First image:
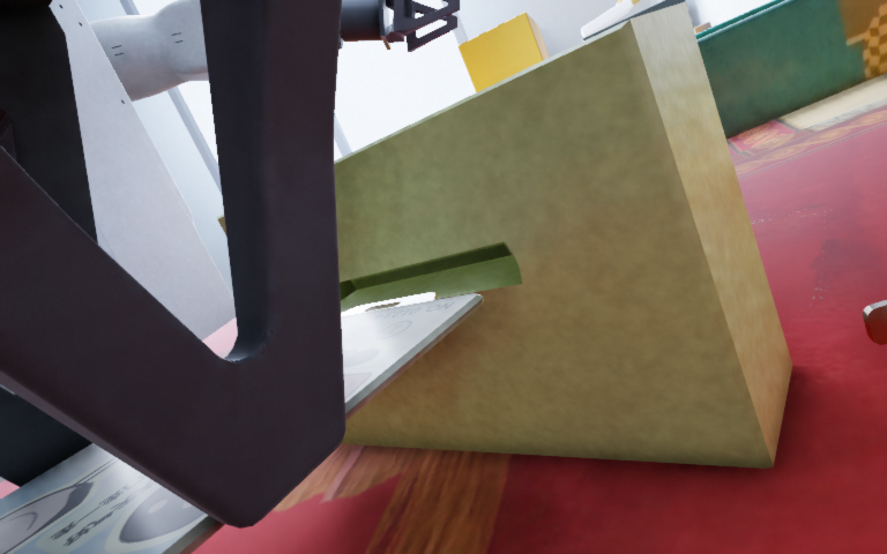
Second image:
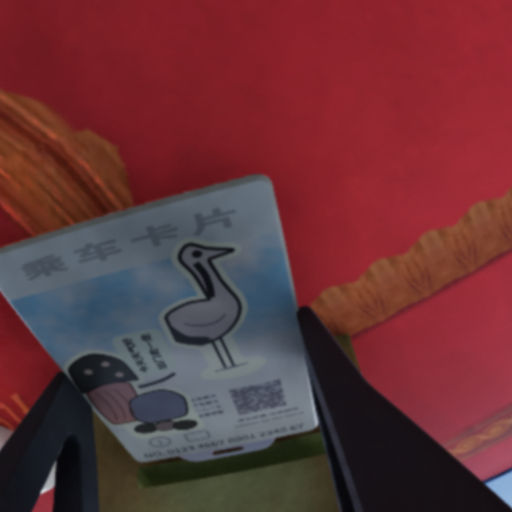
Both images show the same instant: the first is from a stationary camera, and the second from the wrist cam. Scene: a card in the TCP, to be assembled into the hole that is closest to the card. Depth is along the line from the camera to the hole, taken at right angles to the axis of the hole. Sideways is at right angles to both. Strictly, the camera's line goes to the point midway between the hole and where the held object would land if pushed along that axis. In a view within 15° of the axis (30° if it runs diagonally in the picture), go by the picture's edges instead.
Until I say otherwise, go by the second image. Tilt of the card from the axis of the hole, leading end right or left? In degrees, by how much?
right, 1°

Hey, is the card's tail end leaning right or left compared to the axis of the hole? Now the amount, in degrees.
left, 1°

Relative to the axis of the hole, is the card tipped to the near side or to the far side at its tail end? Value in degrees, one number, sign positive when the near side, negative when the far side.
+2

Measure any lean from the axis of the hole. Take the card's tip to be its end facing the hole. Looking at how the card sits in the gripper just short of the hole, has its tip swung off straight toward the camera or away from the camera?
Its tip has swung 2° away from the camera.

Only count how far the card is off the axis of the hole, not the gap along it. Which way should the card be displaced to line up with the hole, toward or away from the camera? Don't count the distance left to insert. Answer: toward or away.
toward

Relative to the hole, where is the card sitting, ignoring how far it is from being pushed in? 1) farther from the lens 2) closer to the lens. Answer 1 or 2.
1
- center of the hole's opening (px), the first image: (388, 289)
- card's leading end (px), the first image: (393, 300)
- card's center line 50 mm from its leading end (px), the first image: (162, 459)
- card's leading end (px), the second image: (230, 454)
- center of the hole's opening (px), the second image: (232, 461)
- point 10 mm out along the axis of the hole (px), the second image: (225, 446)
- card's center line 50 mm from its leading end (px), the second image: (185, 364)
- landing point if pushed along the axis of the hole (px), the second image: (230, 455)
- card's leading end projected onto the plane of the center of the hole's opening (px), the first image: (394, 299)
